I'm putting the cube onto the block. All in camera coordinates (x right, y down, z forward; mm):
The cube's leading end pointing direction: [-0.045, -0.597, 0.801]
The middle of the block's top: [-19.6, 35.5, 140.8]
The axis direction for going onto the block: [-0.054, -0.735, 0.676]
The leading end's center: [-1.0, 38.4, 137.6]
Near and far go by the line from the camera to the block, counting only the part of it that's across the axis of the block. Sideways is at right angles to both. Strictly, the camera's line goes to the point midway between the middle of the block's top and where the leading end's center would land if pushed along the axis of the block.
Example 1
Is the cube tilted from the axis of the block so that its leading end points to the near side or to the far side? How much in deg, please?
11 deg to the far side
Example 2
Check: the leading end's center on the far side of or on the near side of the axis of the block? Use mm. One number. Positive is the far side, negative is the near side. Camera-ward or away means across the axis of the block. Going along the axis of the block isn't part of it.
-1
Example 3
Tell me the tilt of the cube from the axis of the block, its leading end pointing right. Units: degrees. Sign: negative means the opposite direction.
1
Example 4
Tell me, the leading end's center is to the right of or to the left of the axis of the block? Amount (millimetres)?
18 mm right
